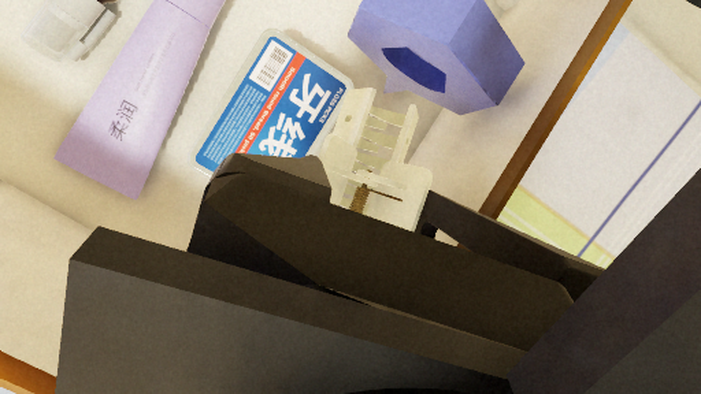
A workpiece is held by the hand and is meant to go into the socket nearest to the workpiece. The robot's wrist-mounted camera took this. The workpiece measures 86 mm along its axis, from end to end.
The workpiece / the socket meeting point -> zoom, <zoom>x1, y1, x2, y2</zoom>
<zoom>220, 0, 550, 330</zoom>
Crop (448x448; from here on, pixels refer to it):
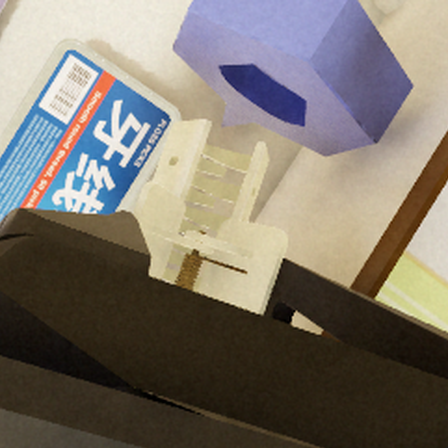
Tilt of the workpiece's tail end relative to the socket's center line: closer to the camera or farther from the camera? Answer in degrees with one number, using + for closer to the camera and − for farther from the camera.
1
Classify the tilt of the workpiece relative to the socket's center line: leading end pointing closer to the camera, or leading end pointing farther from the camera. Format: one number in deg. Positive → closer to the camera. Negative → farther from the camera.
-1
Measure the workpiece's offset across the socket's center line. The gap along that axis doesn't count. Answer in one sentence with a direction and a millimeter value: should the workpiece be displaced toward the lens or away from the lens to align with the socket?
It should be displaced 6.8 mm away from the lens.
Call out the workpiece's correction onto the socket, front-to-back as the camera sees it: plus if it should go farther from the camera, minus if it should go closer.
+6.8 mm
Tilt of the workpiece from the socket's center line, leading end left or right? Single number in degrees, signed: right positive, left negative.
-13
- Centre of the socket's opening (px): (265, 93)
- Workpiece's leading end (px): (225, 137)
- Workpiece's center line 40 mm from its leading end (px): (182, 259)
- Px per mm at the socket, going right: 3.1
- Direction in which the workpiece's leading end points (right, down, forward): [0.33, -0.94, 0.00]
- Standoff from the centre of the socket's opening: 20.6 mm
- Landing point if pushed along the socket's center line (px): (260, 81)
